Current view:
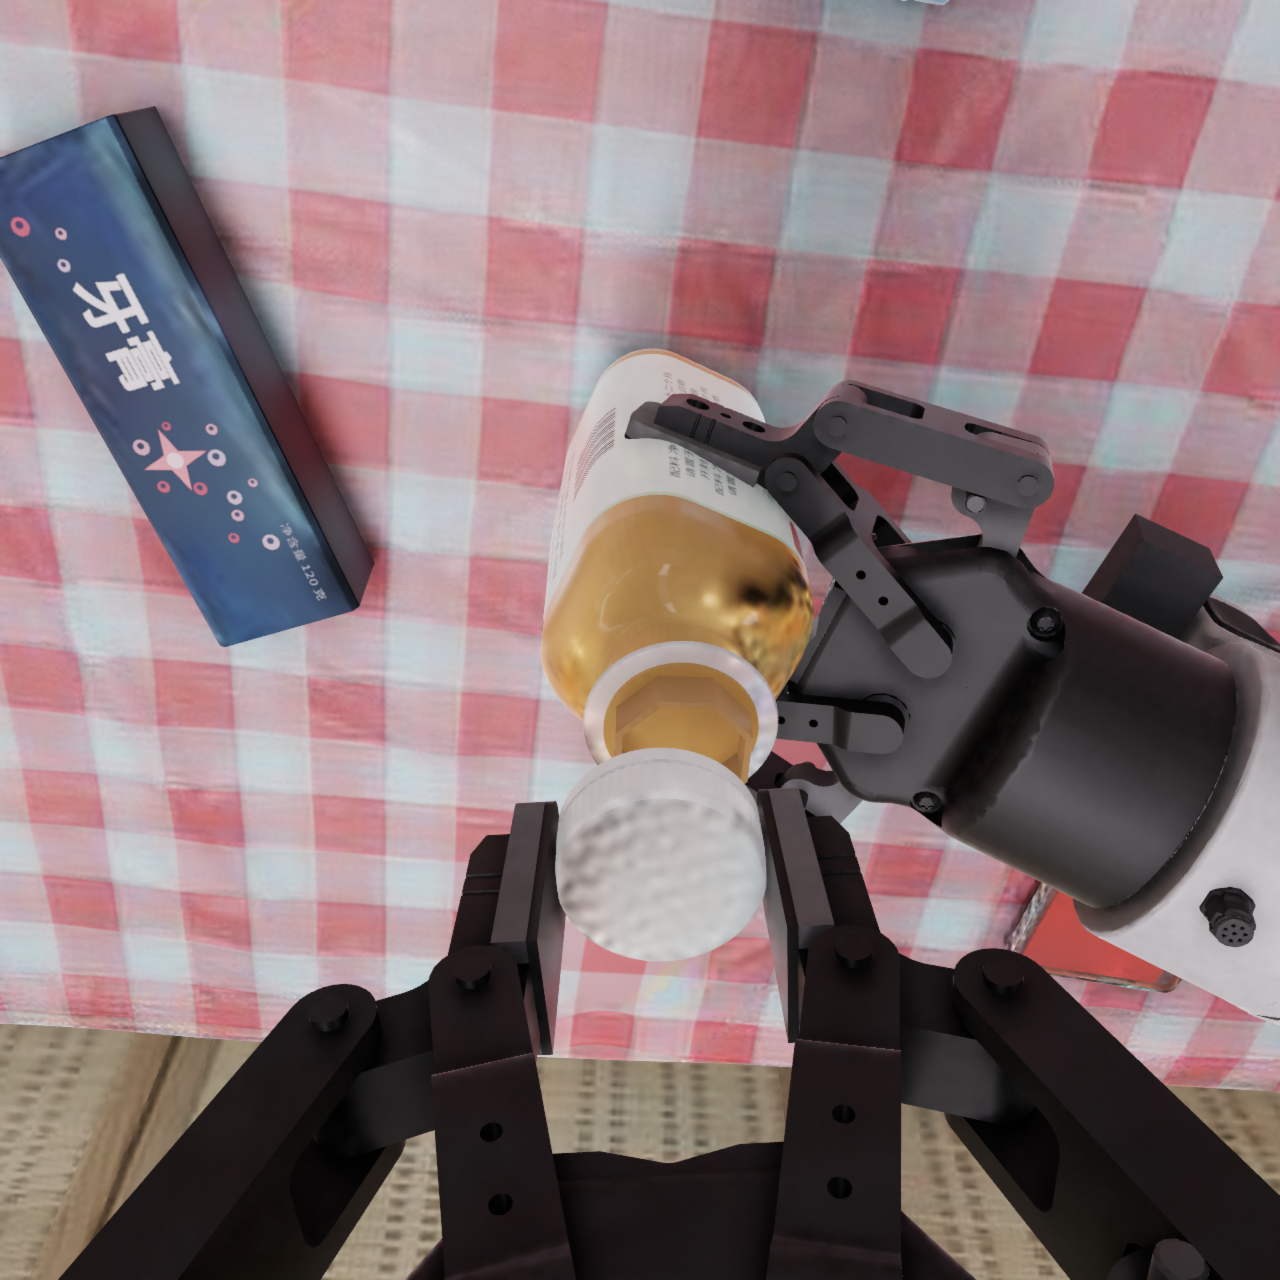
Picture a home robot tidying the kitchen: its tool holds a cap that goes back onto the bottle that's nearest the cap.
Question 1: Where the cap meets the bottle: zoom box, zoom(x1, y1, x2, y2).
zoom(440, 520, 870, 950)
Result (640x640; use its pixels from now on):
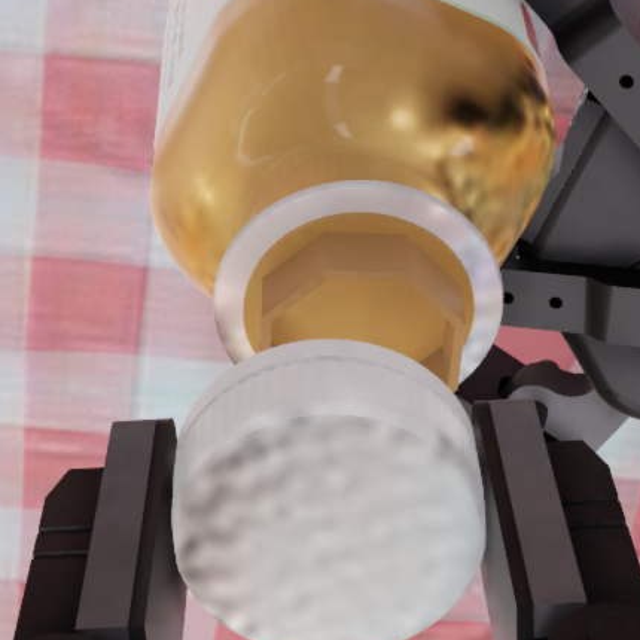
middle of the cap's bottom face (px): [326, 467]
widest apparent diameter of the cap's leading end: 304 px
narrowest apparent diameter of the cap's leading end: 248 px
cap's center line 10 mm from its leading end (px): [328, 520]
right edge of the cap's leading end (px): [478, 460]
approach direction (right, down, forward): [0.00, -0.53, 0.85]
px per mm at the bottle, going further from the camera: 5.7
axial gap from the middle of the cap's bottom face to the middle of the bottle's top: 36 mm
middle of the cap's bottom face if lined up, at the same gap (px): [370, 539]
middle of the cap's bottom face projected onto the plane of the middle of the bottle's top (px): [322, 287]
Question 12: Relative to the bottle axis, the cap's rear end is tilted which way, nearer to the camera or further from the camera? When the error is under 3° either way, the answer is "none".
nearer
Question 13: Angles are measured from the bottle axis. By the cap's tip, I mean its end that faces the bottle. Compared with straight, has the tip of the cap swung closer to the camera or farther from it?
farther
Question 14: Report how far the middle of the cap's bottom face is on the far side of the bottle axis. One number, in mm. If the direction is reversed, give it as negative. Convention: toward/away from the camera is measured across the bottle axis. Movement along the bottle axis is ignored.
-12
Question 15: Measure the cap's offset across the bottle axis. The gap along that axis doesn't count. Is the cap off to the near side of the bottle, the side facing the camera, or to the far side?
near
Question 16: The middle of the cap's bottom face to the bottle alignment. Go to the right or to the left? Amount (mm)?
right, 5 mm
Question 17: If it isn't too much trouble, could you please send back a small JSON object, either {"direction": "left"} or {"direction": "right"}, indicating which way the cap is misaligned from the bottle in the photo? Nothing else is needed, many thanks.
{"direction": "left"}
